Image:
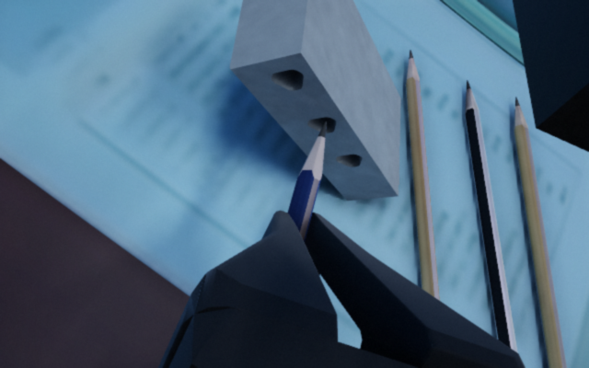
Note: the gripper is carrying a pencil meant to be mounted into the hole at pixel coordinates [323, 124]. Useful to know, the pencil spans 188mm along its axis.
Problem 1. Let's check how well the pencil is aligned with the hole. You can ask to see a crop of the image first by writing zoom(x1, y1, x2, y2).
zoom(230, 20, 410, 200)
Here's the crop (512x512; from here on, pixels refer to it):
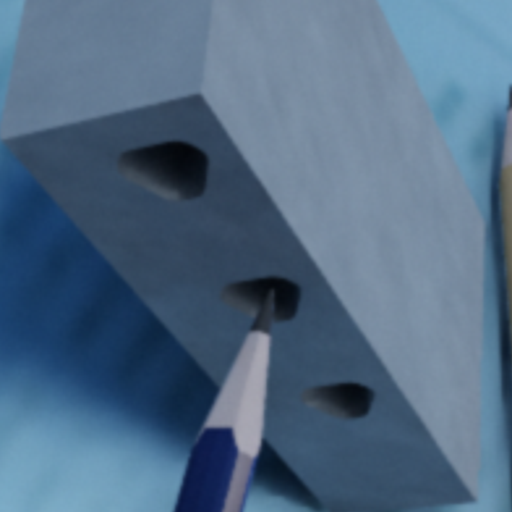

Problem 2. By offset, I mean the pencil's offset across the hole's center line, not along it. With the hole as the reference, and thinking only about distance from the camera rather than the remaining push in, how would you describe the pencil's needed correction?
Further from the camera

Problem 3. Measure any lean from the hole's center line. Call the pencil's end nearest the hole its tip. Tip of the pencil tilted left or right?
Right

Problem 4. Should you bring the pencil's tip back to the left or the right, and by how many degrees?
The left, 8°
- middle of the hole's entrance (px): (263, 298)
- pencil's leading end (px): (272, 289)
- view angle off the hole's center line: 58 deg
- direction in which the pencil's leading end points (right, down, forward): [0.25, -0.88, 0.40]
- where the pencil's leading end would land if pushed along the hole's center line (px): (275, 256)
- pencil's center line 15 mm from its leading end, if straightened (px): (260, 414)
